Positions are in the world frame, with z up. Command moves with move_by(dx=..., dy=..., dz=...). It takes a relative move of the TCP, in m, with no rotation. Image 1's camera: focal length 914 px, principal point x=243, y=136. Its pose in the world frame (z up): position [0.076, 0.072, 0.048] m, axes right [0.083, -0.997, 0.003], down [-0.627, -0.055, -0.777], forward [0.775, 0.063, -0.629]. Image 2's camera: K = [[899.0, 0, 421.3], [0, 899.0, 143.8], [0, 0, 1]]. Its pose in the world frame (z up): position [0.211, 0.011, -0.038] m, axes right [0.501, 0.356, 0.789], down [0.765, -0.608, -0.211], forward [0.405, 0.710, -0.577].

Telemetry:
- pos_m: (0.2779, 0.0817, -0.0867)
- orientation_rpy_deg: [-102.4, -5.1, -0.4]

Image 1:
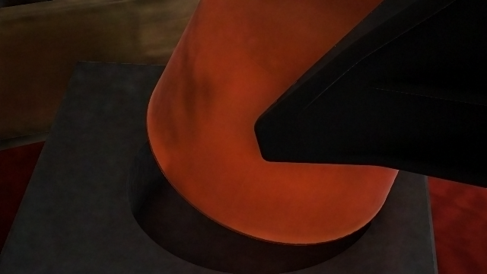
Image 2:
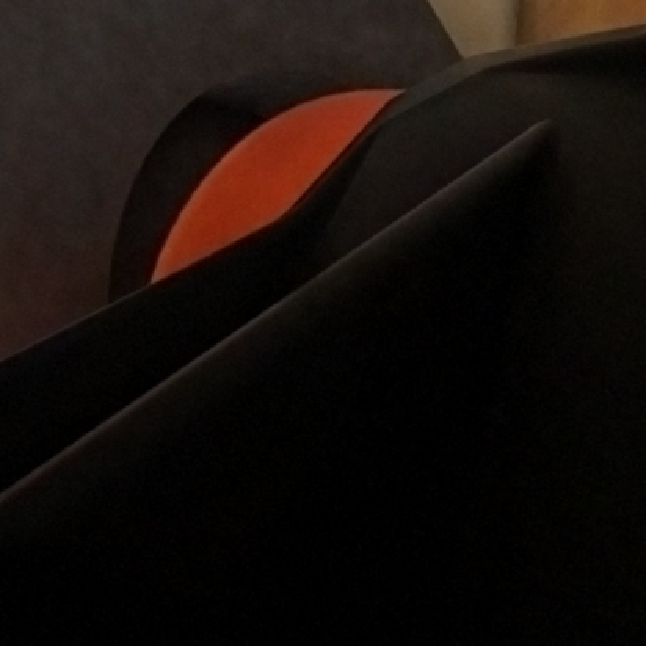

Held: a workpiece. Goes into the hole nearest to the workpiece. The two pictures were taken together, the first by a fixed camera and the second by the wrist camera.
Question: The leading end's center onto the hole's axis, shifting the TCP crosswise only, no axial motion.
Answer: move_by(dx=-0.0048, dy=0.0046, dz=0.0000)
